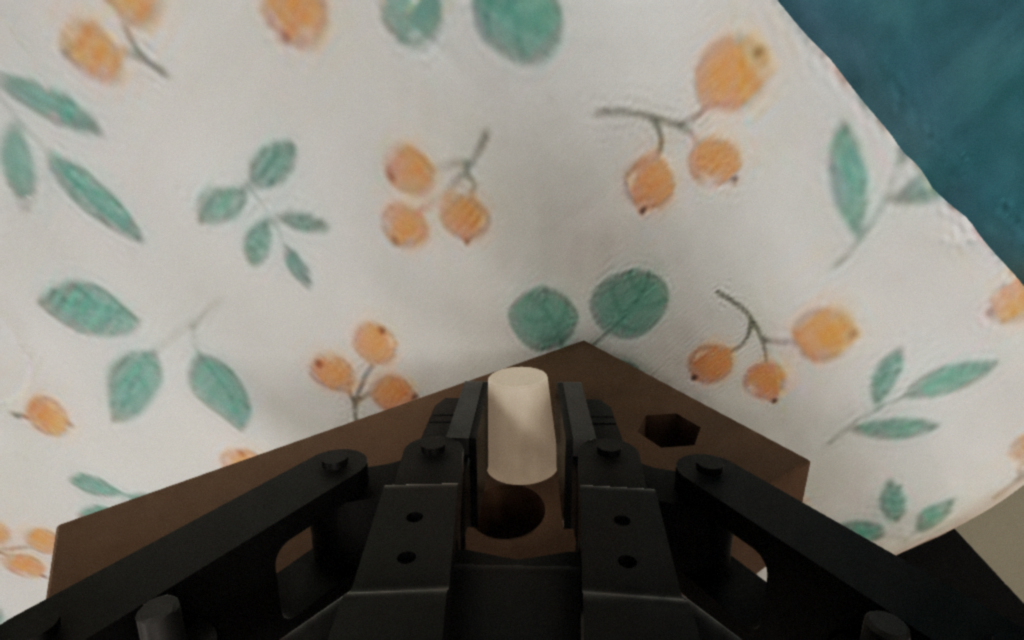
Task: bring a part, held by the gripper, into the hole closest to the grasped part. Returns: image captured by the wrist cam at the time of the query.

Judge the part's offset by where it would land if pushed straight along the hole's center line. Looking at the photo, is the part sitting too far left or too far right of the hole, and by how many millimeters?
Too far right, 5.2 mm

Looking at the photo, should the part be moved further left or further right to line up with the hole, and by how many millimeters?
Further left, 5.2 mm

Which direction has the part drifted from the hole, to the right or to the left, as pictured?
It has drifted to the right.

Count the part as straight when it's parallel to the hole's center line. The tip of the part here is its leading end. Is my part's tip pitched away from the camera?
No.

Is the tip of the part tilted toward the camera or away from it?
toward
